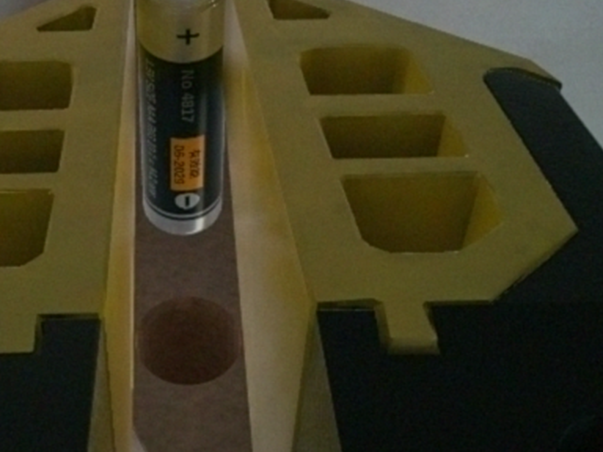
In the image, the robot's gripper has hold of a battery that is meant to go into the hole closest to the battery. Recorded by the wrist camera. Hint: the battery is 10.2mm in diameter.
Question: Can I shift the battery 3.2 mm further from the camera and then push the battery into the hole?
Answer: Not yet. Tilt the battery's tail end 5° further from the camera, pivoting on its leading end. Then make that move, and guide it straight in.
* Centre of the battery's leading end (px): [182, 205]
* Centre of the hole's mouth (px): [187, 339]
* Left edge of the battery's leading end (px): [143, 206]
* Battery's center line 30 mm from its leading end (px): [182, 48]
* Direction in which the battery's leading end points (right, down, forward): [0.05, 0.68, 0.73]

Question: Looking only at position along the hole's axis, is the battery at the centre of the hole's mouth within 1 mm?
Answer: No
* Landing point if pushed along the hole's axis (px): [189, 357]
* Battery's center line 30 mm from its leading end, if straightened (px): [174, 34]
